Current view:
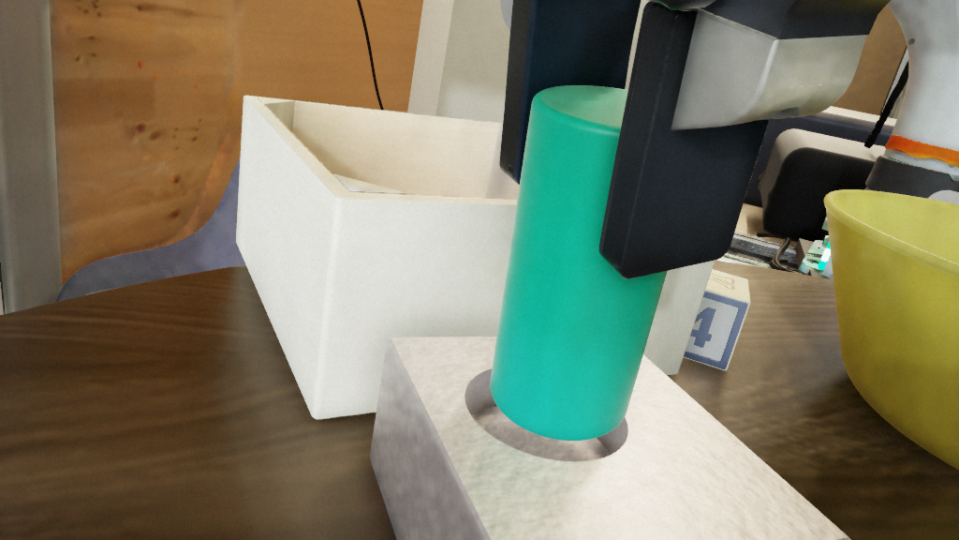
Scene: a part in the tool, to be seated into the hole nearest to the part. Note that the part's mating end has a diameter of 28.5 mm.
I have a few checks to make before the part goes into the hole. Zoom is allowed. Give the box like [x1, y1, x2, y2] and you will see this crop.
[310, 40, 810, 540]
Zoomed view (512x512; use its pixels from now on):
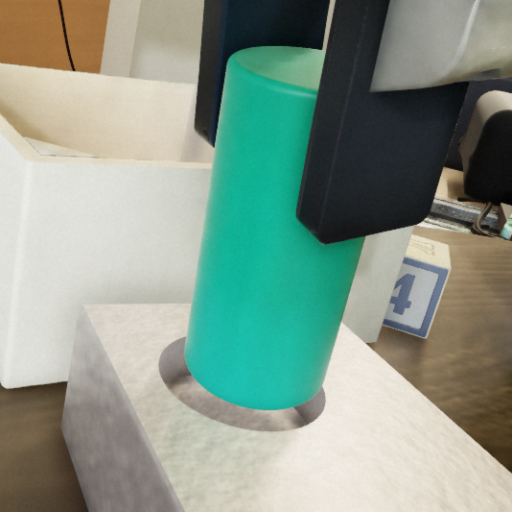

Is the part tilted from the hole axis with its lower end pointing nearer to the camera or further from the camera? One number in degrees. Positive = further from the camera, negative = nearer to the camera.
9

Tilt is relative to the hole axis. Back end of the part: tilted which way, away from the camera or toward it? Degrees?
Toward the camera, 9°

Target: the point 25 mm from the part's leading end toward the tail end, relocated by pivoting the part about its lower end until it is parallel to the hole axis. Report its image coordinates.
[283, 249]

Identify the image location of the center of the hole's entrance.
[241, 376]

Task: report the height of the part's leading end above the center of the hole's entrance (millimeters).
2.4 mm

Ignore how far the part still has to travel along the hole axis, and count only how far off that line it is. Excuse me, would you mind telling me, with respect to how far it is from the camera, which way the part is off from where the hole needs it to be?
Too far from the camera

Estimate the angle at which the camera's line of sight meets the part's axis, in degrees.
52 degrees

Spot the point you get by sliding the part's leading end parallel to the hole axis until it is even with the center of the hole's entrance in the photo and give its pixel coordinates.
[251, 373]
